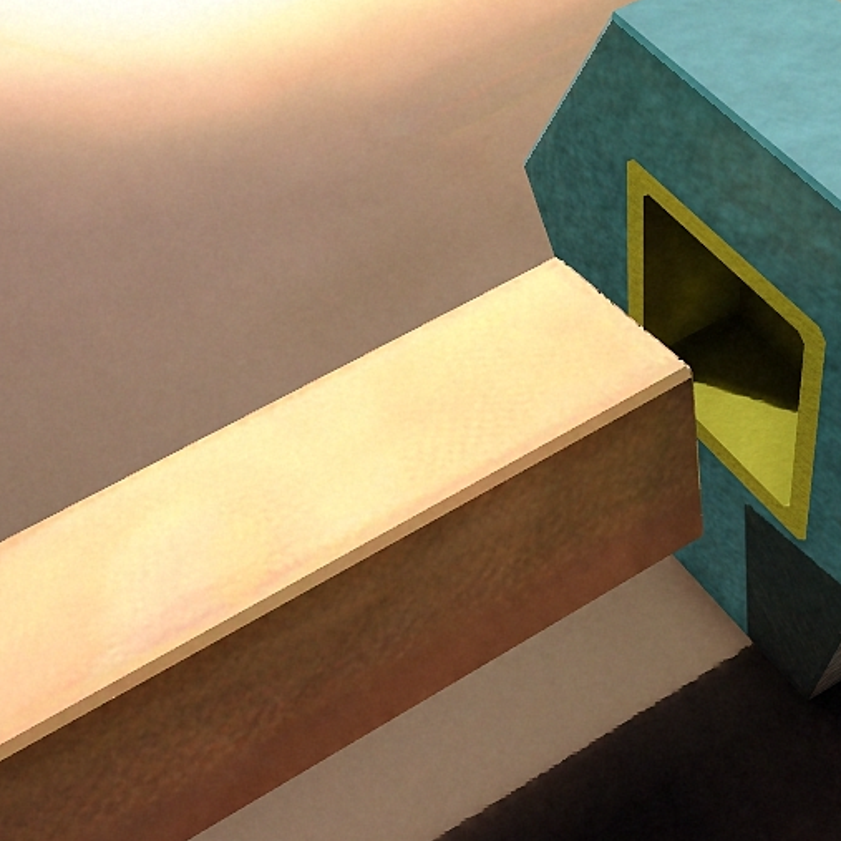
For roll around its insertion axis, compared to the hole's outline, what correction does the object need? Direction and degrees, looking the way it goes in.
Clockwise 6°
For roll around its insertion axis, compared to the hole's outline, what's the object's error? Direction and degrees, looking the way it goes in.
Counterclockwise 6°
